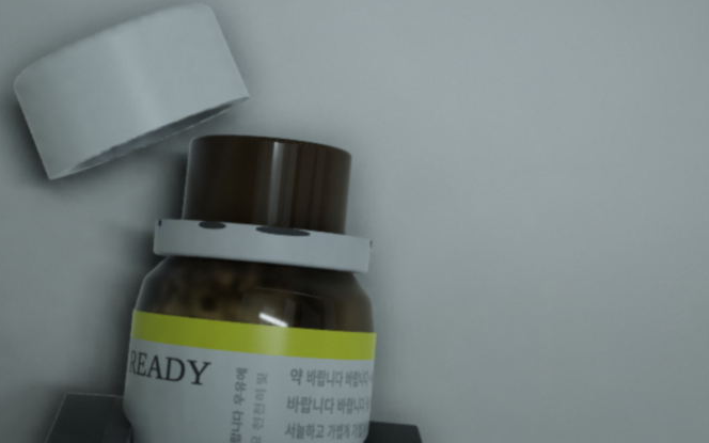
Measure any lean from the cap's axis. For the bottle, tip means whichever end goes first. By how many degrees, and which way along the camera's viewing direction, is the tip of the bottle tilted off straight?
5° away from the camera

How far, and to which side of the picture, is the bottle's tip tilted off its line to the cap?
28° to the right

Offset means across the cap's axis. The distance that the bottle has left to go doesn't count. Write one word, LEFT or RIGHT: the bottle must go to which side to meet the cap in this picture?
LEFT

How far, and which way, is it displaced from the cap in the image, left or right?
10.9 mm right

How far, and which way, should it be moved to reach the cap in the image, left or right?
10.9 mm left
